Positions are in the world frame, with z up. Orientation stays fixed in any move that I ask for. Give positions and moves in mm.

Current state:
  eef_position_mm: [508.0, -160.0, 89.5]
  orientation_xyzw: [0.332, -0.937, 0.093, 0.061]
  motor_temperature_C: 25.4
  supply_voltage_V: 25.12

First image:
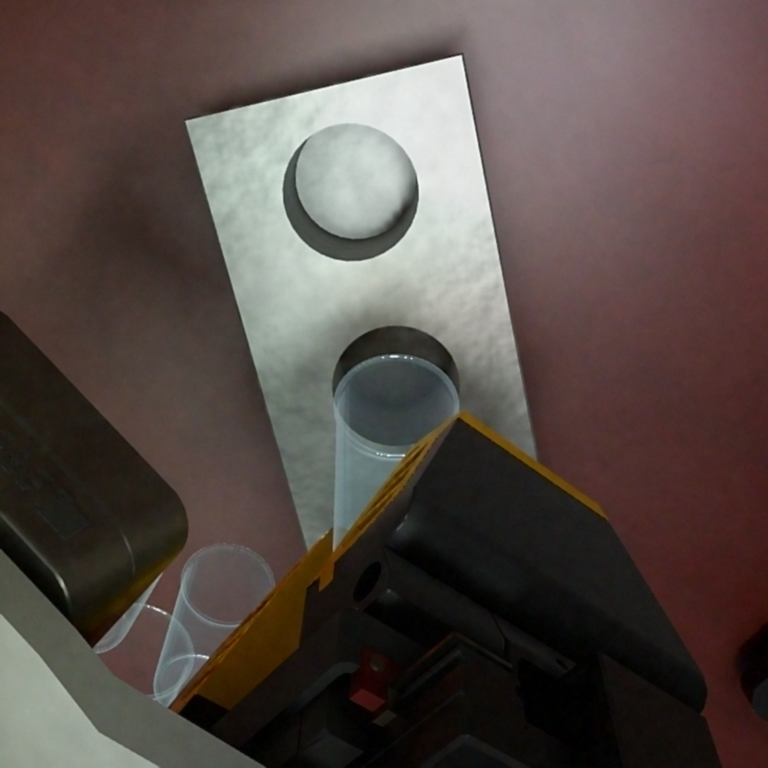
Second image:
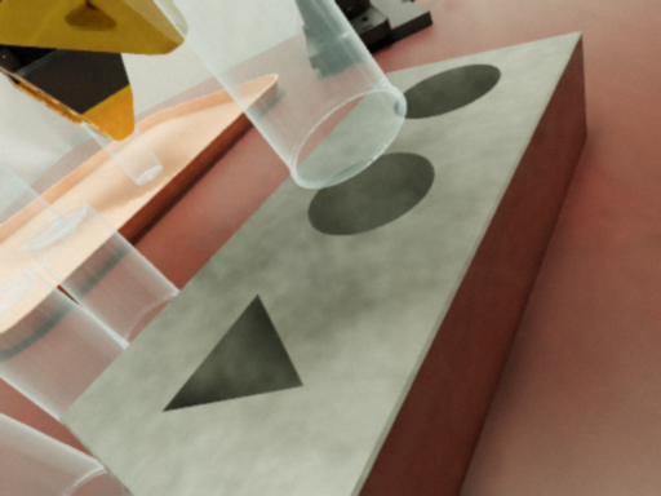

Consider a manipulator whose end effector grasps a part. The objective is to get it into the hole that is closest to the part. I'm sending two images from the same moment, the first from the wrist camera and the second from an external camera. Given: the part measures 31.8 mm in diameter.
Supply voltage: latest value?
25.12 V
